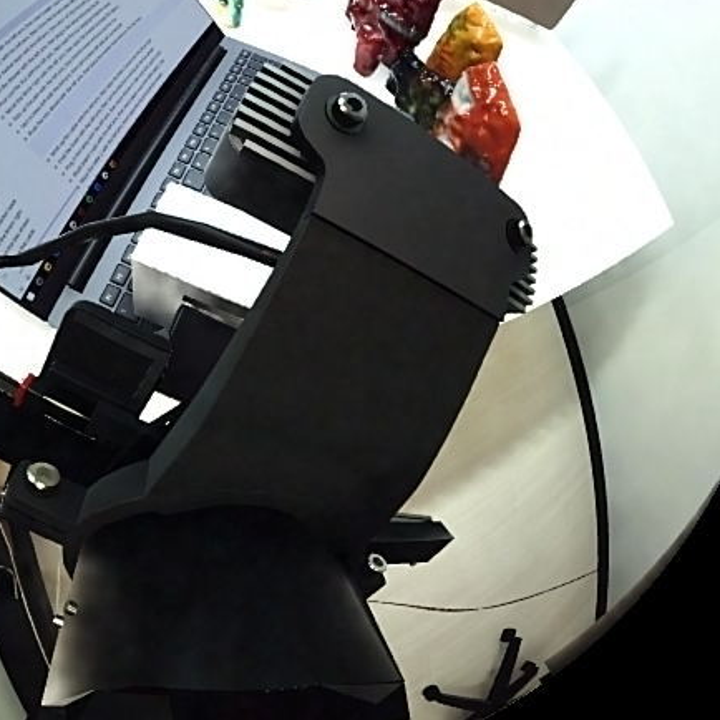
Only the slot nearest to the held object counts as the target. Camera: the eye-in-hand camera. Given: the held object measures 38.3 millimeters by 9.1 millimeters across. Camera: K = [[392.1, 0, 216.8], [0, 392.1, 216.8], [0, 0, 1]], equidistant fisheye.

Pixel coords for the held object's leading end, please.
(217, 323)
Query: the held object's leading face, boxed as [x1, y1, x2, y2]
[177, 301, 257, 341]
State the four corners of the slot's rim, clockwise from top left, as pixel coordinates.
(183, 294), (261, 326), (255, 330), (181, 300)
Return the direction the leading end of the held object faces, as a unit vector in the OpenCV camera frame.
[0.31, -0.73, 0.61]
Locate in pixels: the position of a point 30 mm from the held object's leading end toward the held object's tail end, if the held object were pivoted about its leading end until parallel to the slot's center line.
(193, 383)
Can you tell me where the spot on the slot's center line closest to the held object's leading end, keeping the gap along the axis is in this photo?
(216, 325)
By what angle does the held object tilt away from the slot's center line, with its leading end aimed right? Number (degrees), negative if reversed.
-1
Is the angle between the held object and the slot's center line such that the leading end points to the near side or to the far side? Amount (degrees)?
Far side, 7°
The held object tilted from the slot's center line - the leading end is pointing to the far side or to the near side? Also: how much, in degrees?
Far side, 7°
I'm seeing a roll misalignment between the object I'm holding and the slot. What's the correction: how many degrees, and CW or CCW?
9° CCW
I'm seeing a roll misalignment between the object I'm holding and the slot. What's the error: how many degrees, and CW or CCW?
9° CW
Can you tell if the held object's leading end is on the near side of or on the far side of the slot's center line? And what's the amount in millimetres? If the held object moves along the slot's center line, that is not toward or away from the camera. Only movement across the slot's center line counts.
Hard to tell from this view: probably between 8.0 mm to the near side and 3.0 mm to the far side. A closer look or another angle would help.
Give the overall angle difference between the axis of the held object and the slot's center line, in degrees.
7°
